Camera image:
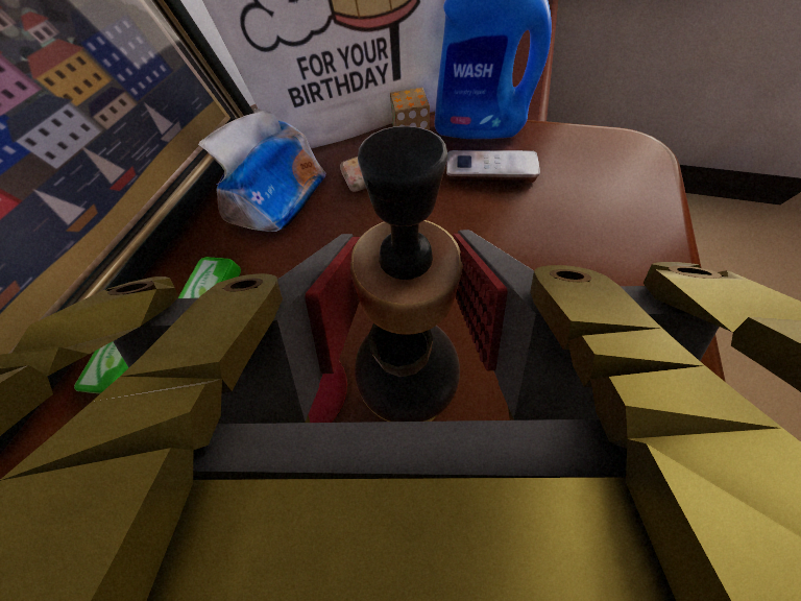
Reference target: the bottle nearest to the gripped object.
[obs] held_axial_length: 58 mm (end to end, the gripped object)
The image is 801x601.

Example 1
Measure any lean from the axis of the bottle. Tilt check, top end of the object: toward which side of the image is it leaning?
Right
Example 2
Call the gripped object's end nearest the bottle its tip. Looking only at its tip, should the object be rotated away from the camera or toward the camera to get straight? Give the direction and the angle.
Away from the camera, 2.4°
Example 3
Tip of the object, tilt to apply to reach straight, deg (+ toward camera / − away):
-2.4°
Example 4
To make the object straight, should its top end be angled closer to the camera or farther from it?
It should be angled closer to the camera.
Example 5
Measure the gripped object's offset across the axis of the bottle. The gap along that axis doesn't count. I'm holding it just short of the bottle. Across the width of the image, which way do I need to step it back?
To the left.
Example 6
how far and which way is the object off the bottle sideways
5.9 mm right
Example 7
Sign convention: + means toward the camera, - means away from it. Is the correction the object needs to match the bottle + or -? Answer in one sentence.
The correction is +.
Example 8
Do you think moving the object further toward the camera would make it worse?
No
